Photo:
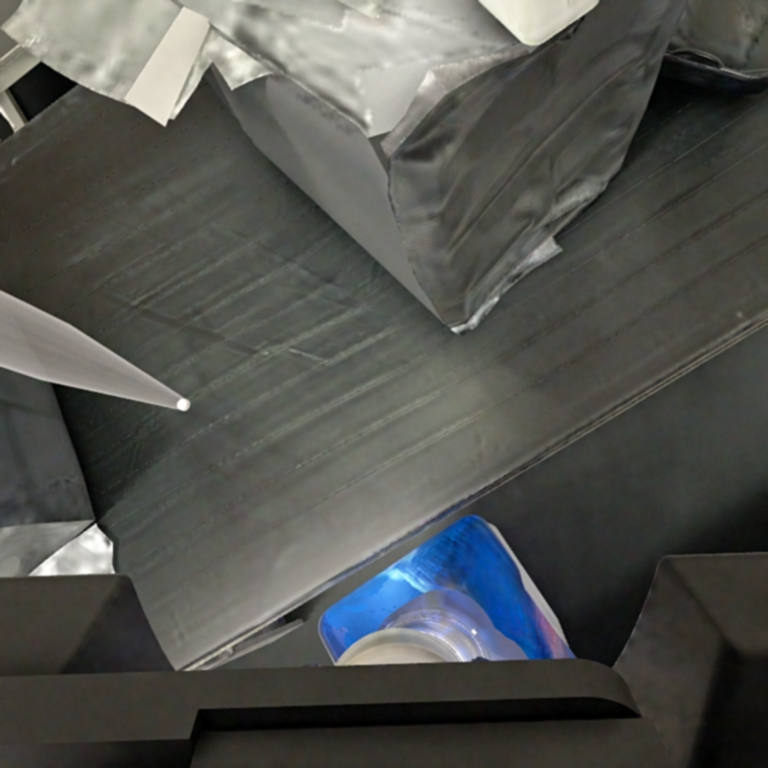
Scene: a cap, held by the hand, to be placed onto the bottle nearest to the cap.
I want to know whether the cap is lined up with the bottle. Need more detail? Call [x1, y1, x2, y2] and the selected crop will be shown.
[270, 518, 520, 768]
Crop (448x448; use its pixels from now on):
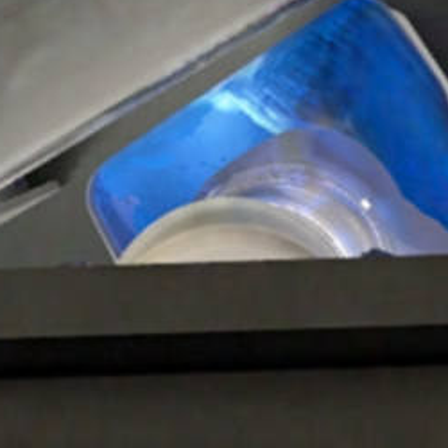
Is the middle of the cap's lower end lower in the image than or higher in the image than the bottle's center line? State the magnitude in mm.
Lower, 3.0 mm
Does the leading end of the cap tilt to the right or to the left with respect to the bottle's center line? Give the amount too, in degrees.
Left, 11.8°
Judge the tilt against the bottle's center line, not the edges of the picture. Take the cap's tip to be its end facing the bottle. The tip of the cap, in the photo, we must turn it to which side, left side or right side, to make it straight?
right
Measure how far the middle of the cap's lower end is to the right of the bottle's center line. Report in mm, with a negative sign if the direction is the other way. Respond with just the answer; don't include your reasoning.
-3.0
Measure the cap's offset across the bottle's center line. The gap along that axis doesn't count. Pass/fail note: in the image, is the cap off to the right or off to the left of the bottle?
Off to the left
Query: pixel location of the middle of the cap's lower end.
[230, 344]
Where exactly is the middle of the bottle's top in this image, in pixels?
[258, 312]
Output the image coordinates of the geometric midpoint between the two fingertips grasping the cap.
[218, 280]
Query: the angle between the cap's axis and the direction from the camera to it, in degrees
13.0°
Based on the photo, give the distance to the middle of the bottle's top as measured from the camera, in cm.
18.4 cm
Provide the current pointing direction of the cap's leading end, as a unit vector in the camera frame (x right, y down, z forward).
[0.01, 0.27, 0.96]
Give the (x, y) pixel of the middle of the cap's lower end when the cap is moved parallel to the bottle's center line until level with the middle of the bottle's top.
[239, 332]
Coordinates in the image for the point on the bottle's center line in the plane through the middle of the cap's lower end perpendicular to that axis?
[250, 323]
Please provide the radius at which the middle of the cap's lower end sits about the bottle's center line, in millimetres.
4.3 mm
